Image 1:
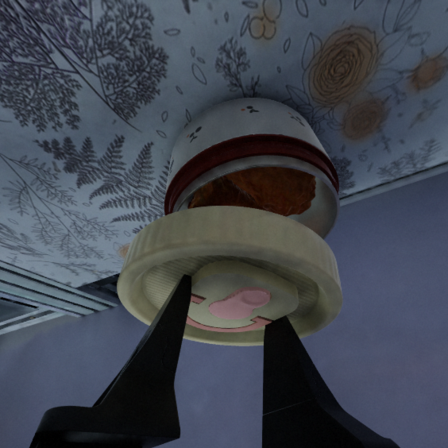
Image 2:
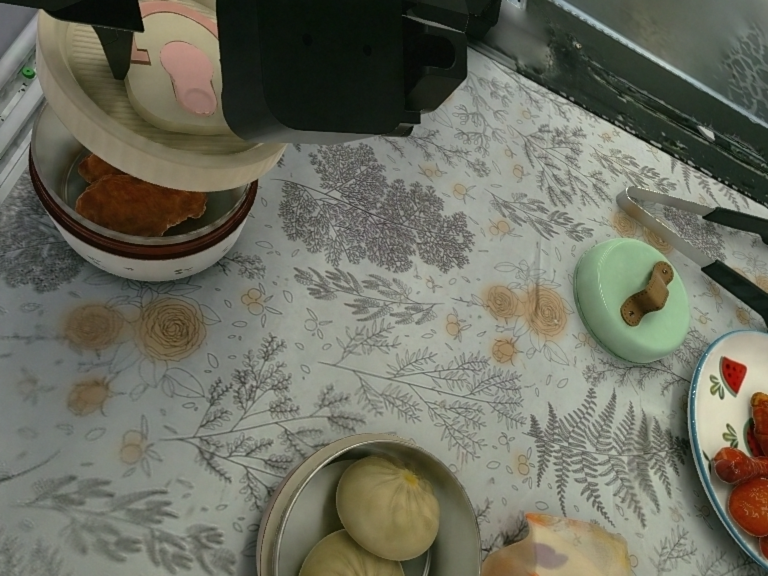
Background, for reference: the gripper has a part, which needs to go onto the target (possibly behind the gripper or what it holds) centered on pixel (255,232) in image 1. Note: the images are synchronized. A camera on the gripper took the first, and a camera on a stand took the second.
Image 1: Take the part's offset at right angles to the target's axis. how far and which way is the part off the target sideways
19.3 mm left
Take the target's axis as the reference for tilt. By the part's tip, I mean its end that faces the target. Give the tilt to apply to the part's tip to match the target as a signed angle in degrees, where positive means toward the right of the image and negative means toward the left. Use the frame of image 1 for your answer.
-9°
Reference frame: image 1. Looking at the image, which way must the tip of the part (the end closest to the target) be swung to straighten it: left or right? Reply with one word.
left
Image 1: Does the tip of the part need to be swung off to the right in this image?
No.
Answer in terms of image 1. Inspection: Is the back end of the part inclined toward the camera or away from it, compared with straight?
The back end is inclined 6° toward the camera.
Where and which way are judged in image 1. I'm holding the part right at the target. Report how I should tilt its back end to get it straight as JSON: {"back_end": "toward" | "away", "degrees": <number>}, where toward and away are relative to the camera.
{"back_end": "away", "degrees": 6}
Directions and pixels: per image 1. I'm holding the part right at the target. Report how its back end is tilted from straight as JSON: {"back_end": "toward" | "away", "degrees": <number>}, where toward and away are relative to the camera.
{"back_end": "toward", "degrees": 6}
